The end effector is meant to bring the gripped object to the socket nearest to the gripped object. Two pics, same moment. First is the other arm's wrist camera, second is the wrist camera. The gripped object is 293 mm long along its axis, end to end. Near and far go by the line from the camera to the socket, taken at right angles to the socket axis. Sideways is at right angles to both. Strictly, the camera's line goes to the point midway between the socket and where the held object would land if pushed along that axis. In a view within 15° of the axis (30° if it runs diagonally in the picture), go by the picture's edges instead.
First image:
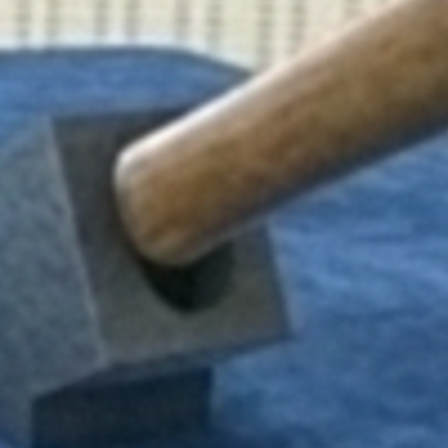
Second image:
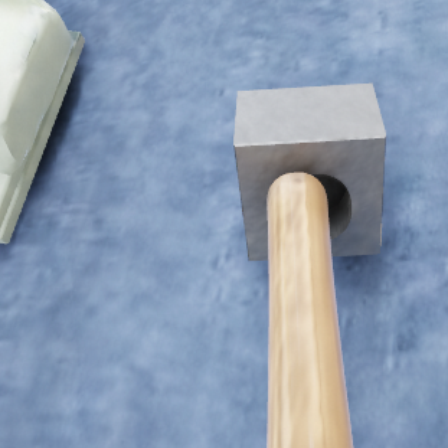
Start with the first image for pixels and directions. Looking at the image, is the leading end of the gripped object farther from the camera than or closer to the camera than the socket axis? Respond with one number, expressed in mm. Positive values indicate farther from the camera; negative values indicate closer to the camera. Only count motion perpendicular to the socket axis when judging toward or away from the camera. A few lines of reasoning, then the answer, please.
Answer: The first image: leading end at (156, 206), socket at (181, 240)
The second image: leading end at (297, 200), socket at (315, 209)
Let g be the gap along the axis, d the offset away from the first image's camera, and s the offset downward in the first image
s ≈ -8.8 mm
In the first image it looks -1.5 mm out along the axis: 0.58 g + 0.81 d + 0.02 s = -1.5
In the second image it looks -3.6 mm out along the axis: 0.68 g - 0.19 d + 0.71 s = -3.6
Solving: g = 2.9 mm, d = -3.7 mm
Final answer: -3.7
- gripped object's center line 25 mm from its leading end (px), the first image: (221, 170)
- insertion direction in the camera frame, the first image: [-0.51, 0.06, 0.86]
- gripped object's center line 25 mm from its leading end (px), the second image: (300, 253)
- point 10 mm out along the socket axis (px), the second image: (317, 229)
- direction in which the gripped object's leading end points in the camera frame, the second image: [-0.02, -0.57, 0.82]
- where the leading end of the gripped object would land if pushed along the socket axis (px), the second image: (296, 194)
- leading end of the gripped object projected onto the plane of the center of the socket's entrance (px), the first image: (149, 209)
